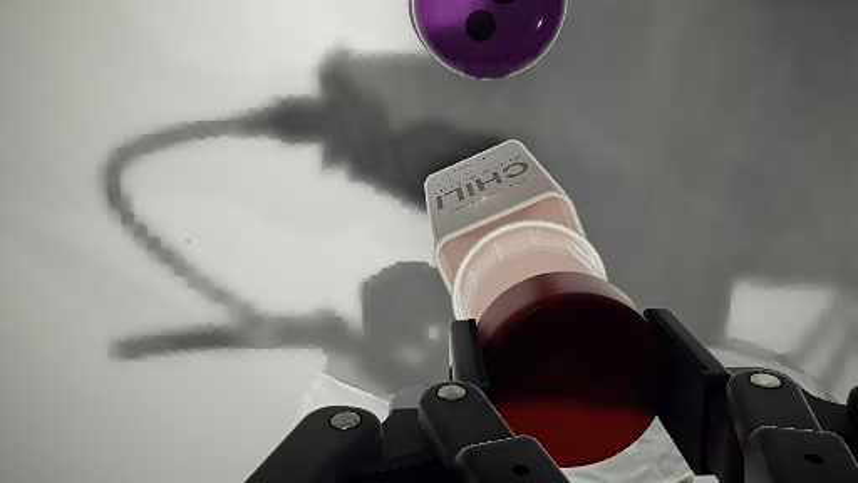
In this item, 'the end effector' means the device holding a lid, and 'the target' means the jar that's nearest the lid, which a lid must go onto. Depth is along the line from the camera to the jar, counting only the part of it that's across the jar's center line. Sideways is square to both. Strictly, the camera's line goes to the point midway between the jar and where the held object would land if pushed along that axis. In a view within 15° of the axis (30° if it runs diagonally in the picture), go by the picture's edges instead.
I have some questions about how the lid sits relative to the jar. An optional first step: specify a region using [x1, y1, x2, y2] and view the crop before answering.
[390, 180, 690, 480]
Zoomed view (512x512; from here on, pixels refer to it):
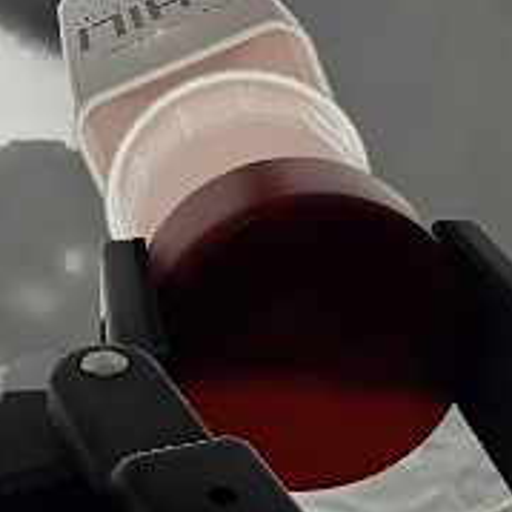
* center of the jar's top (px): (254, 232)
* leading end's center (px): (287, 303)
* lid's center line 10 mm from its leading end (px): (302, 335)
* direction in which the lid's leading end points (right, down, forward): [-0.02, -0.27, 0.96]
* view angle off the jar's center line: 27°
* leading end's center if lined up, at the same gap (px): (266, 259)
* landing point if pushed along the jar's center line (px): (274, 274)
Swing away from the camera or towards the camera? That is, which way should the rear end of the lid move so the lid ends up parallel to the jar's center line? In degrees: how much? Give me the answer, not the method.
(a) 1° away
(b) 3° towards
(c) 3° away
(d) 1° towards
c
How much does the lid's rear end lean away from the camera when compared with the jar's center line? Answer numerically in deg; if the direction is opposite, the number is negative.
-3
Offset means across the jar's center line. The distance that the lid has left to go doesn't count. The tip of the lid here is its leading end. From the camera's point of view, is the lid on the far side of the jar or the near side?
The far side
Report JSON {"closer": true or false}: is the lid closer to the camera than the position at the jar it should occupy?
{"closer": false}
